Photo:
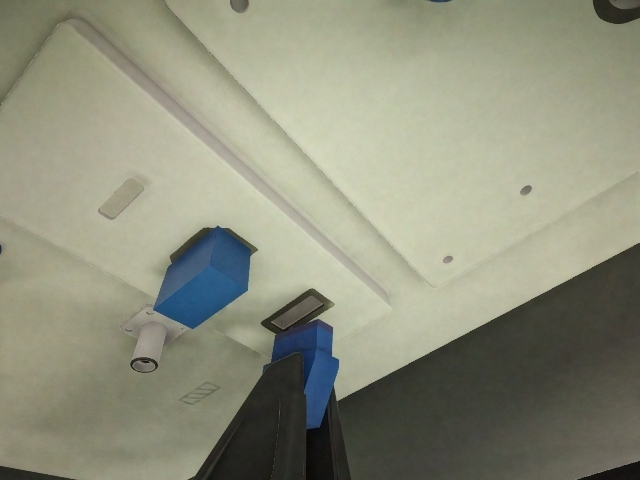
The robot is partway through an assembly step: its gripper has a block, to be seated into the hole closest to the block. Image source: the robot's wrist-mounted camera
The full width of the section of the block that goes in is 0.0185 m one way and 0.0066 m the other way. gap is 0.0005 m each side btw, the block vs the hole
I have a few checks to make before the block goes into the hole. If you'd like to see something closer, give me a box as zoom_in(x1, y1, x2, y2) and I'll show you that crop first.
zoom_in(240, 230, 390, 380)
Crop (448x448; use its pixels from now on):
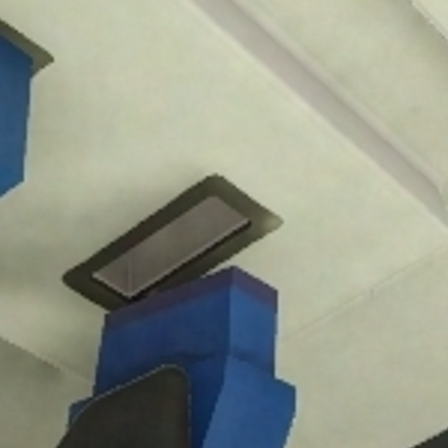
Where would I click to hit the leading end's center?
(188, 302)
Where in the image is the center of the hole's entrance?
(169, 251)
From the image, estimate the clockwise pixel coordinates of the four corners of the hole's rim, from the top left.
(85, 278), (213, 193), (255, 224), (130, 305)
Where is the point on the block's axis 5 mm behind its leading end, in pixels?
(184, 350)
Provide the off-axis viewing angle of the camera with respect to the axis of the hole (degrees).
50 degrees
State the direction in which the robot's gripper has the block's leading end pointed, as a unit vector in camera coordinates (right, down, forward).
[0.06, -0.77, 0.64]
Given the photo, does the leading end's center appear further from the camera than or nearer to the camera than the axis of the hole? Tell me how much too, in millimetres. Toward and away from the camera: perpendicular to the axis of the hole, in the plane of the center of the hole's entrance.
nearer, 8 mm
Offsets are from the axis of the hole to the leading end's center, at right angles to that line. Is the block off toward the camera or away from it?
toward
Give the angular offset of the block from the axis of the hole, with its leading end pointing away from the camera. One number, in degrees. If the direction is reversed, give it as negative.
-11
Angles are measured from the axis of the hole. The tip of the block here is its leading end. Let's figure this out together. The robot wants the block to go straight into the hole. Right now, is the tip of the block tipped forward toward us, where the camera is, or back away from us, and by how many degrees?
Forward toward us, 11 degrees.
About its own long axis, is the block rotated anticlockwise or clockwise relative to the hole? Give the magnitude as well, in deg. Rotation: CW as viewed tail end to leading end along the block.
anticlockwise, 4 degrees
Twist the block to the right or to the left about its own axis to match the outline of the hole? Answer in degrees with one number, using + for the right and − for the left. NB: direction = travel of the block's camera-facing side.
4
